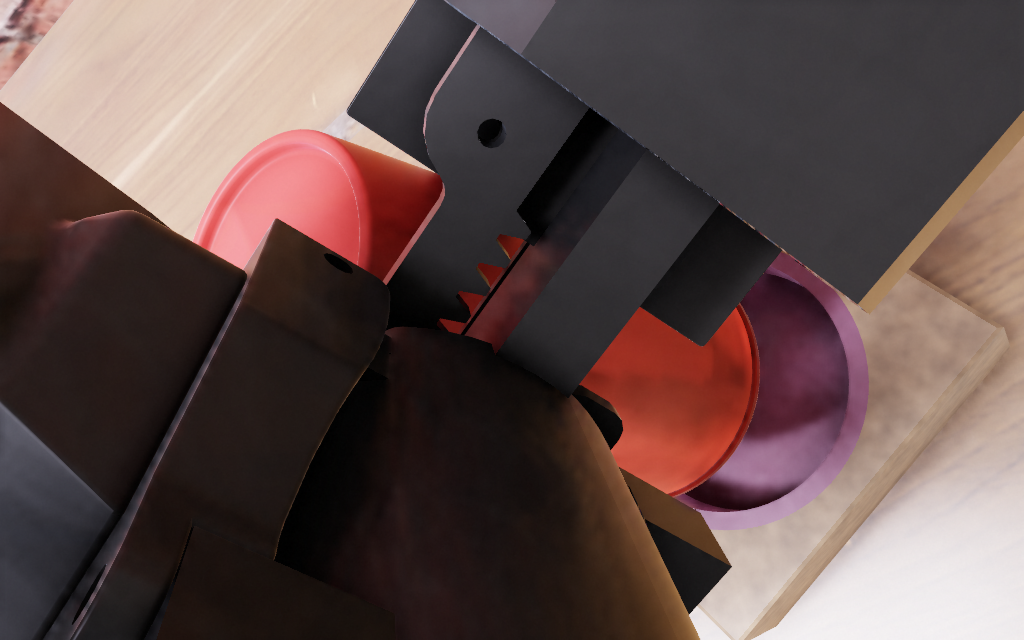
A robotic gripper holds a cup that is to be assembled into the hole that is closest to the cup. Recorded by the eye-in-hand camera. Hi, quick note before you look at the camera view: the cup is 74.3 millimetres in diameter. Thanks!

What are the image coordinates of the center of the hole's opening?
(715,382)
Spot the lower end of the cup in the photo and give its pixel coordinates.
(640,376)
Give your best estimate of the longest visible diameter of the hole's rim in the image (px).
254 px
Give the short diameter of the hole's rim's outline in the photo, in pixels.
246 px
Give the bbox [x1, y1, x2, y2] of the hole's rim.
[601, 258, 848, 512]
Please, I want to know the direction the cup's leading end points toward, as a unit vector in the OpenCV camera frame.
[0.59, 0.19, 0.78]
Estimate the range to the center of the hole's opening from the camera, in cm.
27.4 cm
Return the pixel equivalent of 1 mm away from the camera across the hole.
3.1
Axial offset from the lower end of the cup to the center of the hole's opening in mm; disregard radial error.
24 mm
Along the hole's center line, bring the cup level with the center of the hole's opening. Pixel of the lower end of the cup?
(670,383)
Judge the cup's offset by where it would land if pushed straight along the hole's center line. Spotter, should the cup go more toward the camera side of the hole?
Yes
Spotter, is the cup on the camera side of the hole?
No
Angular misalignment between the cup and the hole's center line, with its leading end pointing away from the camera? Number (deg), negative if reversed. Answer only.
-5
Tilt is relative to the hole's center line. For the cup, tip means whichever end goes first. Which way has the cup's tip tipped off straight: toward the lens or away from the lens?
Toward the lens, by 5°.
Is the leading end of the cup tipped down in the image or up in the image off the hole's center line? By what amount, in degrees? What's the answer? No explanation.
down, 1°
